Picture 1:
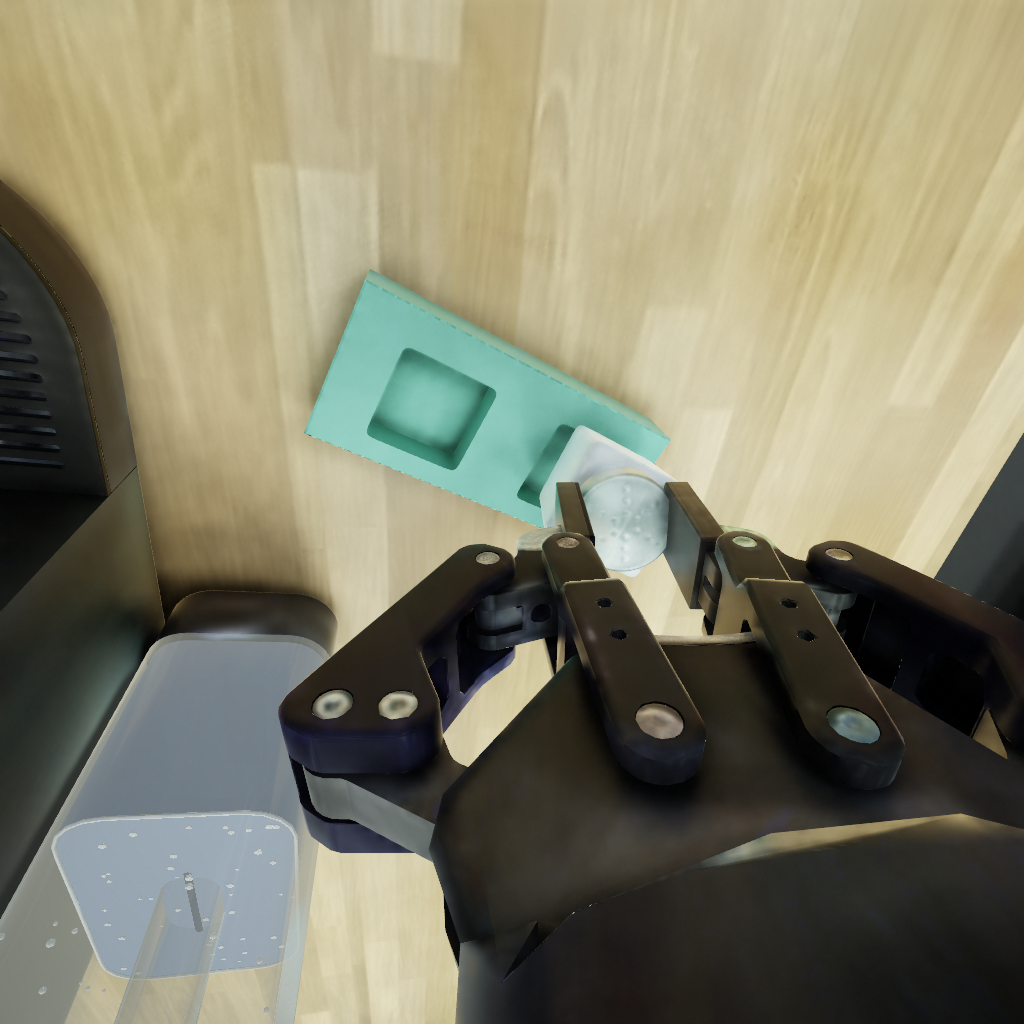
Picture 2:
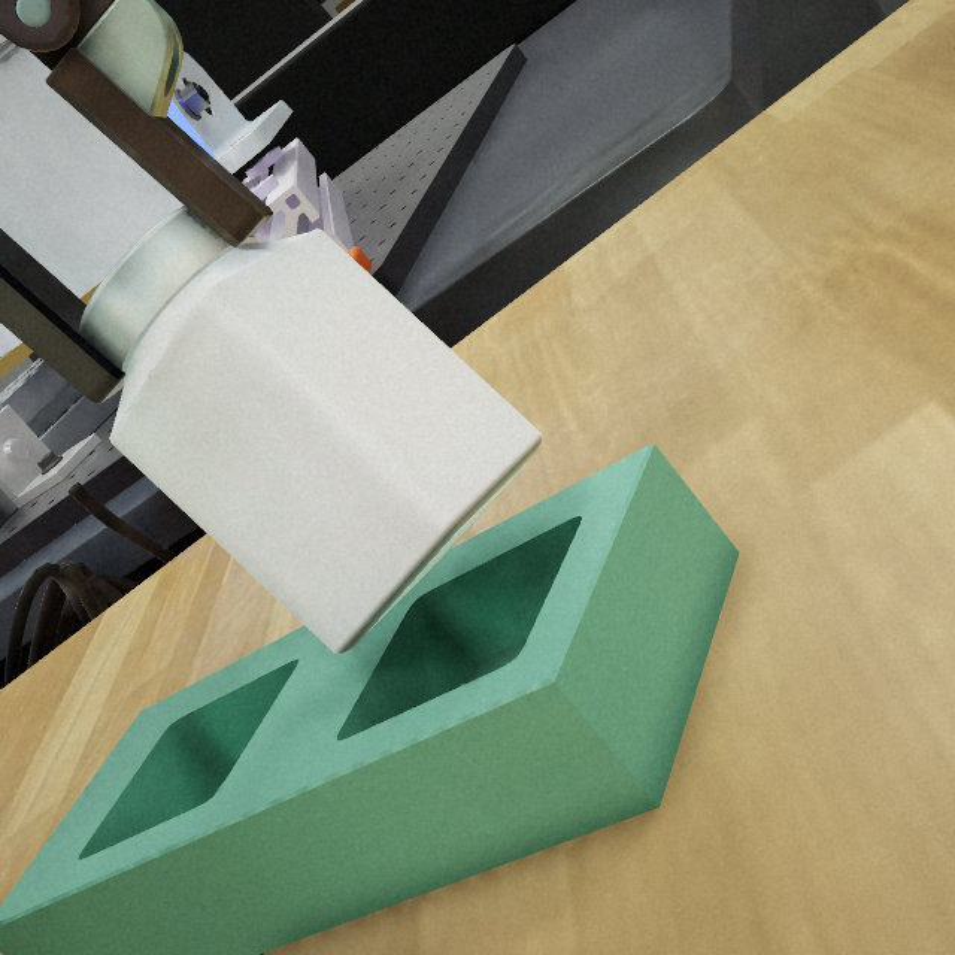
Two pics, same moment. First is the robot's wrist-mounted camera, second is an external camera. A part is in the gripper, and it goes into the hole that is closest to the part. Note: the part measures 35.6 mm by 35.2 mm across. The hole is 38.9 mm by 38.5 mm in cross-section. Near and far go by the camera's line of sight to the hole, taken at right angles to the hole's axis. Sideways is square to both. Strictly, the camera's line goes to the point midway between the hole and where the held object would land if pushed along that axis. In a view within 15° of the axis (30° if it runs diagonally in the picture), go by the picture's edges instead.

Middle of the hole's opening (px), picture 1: (574, 477)
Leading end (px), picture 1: (595, 480)
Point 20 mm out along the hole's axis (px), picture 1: (587, 501)
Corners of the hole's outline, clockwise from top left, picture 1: (560, 421), (635, 458), (587, 527), (514, 497)
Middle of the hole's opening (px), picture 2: (460, 626)
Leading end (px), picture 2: (446, 548)
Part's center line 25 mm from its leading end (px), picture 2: (331, 440)
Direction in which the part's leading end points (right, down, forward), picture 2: [0.73, 0.68, -0.04]
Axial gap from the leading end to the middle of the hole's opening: 10.4 mm
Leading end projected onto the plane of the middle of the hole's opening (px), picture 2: (487, 596)
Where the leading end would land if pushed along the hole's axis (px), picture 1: (588, 469)

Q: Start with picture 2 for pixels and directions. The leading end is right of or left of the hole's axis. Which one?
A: Right

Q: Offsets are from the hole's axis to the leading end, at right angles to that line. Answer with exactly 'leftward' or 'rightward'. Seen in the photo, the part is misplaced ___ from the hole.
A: rightward

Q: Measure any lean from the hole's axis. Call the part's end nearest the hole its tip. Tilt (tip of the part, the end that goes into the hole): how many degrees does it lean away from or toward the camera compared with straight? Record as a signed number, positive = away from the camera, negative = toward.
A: -18°

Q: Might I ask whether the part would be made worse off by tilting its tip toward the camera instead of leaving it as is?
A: Yes

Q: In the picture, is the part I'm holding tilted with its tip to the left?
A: No

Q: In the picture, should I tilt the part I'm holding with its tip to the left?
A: Yes

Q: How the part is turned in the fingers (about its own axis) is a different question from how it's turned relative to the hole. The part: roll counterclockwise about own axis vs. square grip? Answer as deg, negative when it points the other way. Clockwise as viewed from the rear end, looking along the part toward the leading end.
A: -28

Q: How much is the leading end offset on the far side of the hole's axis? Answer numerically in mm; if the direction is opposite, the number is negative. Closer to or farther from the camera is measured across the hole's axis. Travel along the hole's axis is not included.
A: +2.8

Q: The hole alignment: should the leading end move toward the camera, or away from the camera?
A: Toward

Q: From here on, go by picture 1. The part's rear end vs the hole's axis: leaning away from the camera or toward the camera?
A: Toward
